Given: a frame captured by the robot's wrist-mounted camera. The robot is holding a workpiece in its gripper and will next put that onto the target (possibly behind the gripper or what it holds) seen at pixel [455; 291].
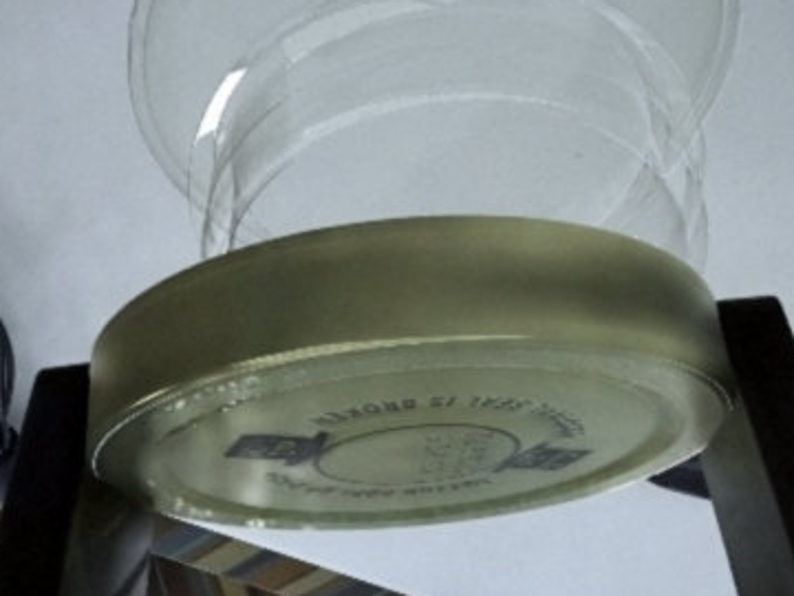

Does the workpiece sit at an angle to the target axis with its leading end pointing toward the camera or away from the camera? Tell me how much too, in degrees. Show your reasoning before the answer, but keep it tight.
Leading end at [405, 365]
10 mm back along its center line: [413, 455]
If it were straight, that would be at [410, 445]
The difference has a component of 13.6 px away from the camera
At about 5.13 px/mm, that's 13.6 / 5.13 = 2.7 mm
Its rear end leans asin(2.7 / 10) = 16° that way, so its leading end points toward the camera
=> 16 degrees toward
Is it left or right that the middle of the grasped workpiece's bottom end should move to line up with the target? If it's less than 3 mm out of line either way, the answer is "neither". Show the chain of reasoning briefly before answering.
Leading end at [405, 365], target at [455, 291]
Gap along the axis ≈ 10.3 mm
Pushed straight on, it lands at [400, 294]
Its miss has a component of 54.6 px left
Scale that way ≈ 8.58 px/mm
Offset = 54.6 / 8.58 = 6.4 mm
=> right
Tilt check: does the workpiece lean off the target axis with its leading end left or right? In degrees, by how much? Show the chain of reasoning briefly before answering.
Leading end at [405, 365]
10 mm back along its center line: [413, 455]
If it were straight, that would be at [410, 445]
The difference has a component of 1.6 px right
At about 9.66 px/mm, that's 1.6 / 9.66 = 0.2 mm
Its rear end leans asin(0.2 / 10) = 1° that way, so its leading end points left
=> 1 degree left
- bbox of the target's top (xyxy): [200, 86, 711, 428]
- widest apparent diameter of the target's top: 514 px
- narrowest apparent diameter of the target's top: 339 px
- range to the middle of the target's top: 11.1 cm
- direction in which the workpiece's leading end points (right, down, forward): [-0.08, -0.89, 0.45]
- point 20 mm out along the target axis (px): [472, 438]
